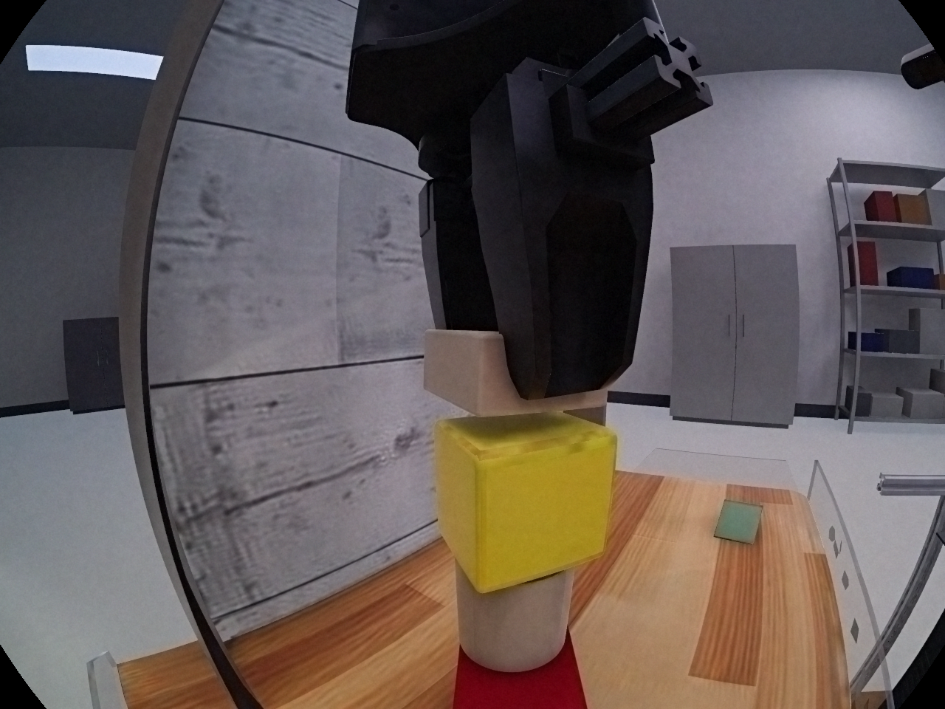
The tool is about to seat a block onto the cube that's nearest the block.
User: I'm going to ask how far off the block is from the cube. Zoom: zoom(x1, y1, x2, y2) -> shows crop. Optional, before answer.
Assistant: zoom(400, 260, 720, 580)
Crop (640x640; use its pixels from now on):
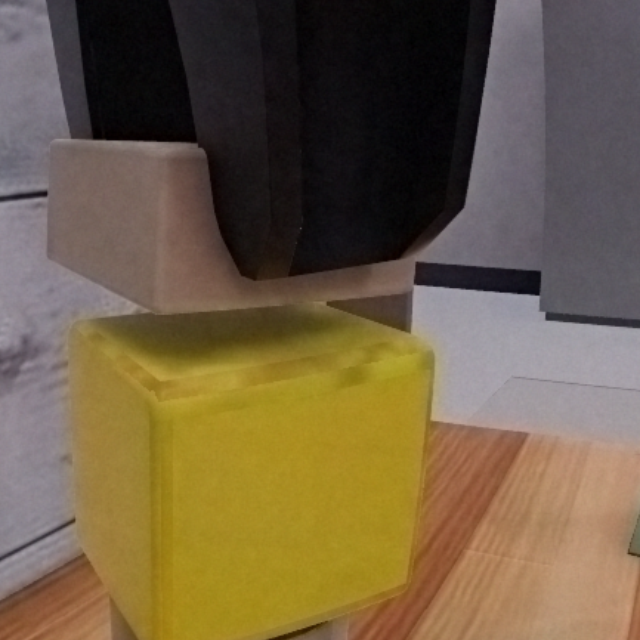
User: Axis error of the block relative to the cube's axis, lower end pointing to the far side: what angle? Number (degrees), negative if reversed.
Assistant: -1
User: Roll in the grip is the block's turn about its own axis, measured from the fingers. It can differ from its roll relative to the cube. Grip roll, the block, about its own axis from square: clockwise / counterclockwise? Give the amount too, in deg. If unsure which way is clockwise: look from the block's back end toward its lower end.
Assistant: counterclockwise, 6°
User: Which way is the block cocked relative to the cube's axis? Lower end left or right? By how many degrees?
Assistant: left, 3°
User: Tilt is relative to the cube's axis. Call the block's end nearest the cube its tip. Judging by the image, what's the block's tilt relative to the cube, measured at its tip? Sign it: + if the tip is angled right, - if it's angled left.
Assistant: -3°
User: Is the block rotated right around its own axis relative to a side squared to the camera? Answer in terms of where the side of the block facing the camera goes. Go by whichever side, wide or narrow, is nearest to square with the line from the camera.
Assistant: yes
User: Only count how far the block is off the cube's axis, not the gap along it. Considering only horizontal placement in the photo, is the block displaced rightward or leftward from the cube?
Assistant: It's displaced leftward.
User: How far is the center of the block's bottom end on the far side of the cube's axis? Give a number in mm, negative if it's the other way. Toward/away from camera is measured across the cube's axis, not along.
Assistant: 4.1
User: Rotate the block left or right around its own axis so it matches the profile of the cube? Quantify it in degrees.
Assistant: left, 5°
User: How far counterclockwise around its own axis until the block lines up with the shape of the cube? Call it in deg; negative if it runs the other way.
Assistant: -5
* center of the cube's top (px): (241,327)
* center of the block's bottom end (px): (219,278)
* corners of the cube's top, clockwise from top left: (68,312), (295,288), (441,340), (154,389)
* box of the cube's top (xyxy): [68, 288, 441, 389]
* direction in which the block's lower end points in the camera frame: [-0.04, 1.00, 0.06]
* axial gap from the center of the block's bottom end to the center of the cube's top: 4.4 mm
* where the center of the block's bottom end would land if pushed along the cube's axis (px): (219,317)
